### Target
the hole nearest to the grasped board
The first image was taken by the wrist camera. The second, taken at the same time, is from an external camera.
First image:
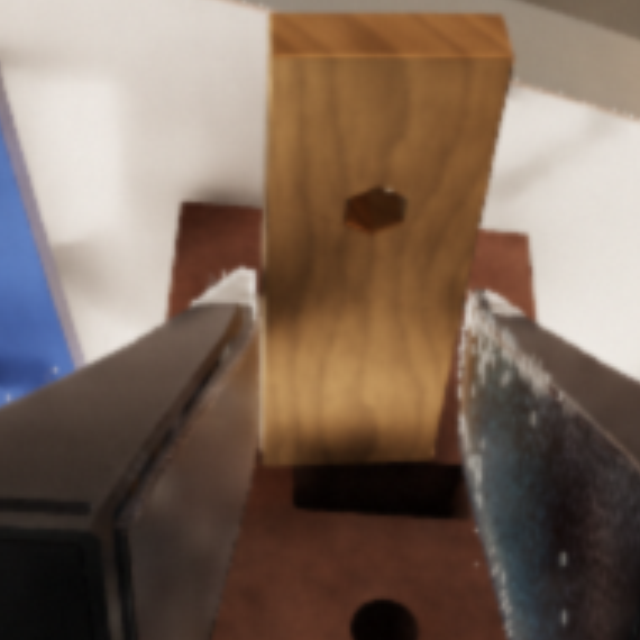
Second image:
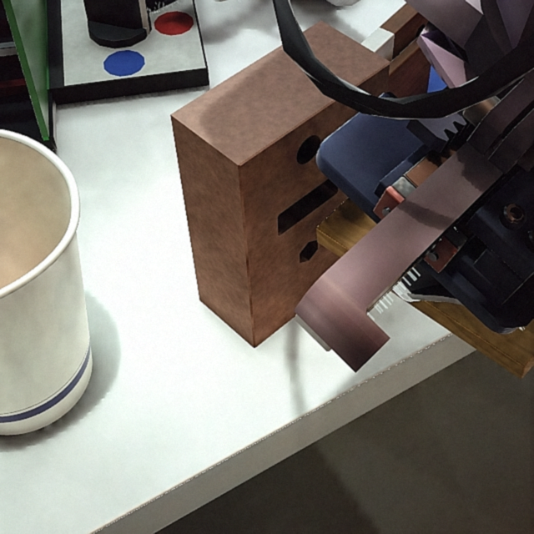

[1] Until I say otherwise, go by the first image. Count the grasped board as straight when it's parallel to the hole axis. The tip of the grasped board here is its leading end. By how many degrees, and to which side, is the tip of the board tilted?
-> 4° to the right

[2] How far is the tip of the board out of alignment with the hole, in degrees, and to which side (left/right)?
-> 4 degrees, right

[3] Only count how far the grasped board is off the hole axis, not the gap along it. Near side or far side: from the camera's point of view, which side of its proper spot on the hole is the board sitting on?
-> Far side

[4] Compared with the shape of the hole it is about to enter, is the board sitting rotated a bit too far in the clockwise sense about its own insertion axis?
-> No

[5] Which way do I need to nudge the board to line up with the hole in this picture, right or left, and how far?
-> Right, 7.3 mm

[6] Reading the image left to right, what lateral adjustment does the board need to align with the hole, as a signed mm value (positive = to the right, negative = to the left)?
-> +7.3 mm

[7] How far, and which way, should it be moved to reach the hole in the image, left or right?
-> 7.3 mm right
